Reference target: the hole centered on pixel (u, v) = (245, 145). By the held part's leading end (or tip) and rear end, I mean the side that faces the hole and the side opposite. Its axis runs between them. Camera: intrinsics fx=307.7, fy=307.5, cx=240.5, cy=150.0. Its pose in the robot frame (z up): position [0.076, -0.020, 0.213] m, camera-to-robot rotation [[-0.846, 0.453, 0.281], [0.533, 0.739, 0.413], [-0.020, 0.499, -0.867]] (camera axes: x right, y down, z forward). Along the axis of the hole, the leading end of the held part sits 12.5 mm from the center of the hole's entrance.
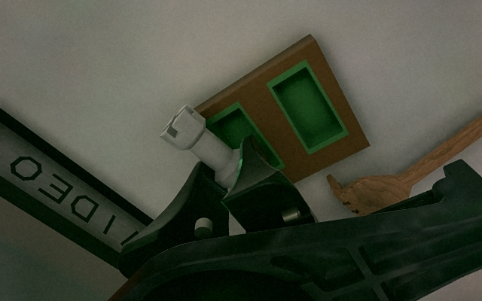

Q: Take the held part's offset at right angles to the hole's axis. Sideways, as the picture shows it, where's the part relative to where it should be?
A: Too far left
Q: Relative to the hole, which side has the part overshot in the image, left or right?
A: Left
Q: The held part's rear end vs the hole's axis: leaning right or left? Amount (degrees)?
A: right, 1°
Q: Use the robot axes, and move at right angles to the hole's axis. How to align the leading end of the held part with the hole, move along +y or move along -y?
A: +y
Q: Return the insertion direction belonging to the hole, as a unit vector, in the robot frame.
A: [0.00, 0.00, -1.00]
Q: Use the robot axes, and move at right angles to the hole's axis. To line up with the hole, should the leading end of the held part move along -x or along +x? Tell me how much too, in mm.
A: -x, 11 mm
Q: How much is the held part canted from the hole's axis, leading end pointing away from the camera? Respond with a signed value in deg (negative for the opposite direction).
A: -1
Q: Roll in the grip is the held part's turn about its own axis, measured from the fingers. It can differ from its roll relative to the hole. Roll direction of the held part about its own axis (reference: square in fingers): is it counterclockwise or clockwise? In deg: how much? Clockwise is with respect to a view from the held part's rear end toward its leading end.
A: counterclockwise, 15°
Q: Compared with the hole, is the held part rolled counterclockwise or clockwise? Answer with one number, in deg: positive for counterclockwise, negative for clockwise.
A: 13
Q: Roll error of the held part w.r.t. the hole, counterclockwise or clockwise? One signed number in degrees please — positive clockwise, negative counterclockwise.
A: -13
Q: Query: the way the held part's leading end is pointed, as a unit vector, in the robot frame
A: [0.00, -0.01, -1.00]
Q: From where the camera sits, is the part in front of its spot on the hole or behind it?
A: in front
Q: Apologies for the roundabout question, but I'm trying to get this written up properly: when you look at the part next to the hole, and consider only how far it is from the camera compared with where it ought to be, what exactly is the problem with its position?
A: It's too close to the camera
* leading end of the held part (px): [209, 137]
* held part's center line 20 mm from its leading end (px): [205, 156]
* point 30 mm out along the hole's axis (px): [245, 173]
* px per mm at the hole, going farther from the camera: 1.4
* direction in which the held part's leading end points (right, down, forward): [0.01, -0.51, 0.86]
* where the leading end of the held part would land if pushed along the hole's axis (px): [211, 127]
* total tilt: 1°
